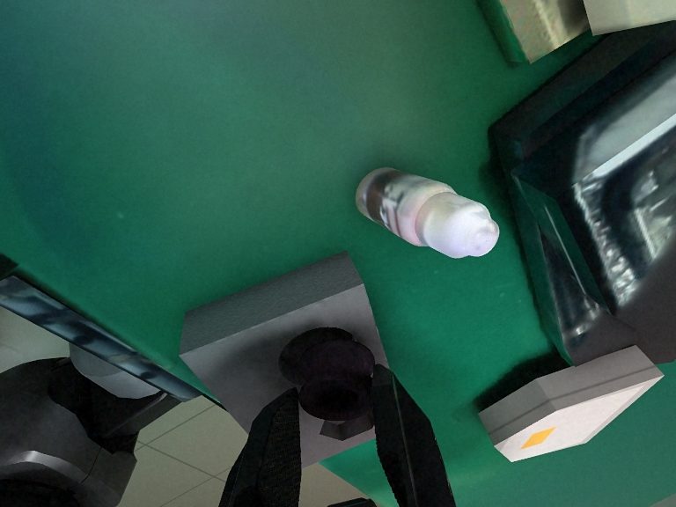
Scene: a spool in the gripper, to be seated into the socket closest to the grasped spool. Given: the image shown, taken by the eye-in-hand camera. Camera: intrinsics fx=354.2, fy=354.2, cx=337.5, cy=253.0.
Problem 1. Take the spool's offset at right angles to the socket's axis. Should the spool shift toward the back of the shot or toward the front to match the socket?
Toward the front
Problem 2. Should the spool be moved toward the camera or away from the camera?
toward the camera
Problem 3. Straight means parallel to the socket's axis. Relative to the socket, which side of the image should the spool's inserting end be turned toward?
Left
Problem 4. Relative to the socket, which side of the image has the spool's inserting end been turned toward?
Right
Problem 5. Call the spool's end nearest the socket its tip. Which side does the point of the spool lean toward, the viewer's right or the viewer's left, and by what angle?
The viewer's right, 12°
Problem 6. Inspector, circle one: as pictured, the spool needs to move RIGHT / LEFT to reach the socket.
Left
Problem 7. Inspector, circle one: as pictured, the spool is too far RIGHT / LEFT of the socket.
Right
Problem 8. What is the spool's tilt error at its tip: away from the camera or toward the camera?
The tip is off by 2° toward the camera.
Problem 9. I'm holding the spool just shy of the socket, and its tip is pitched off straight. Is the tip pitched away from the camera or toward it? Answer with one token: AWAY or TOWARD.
TOWARD
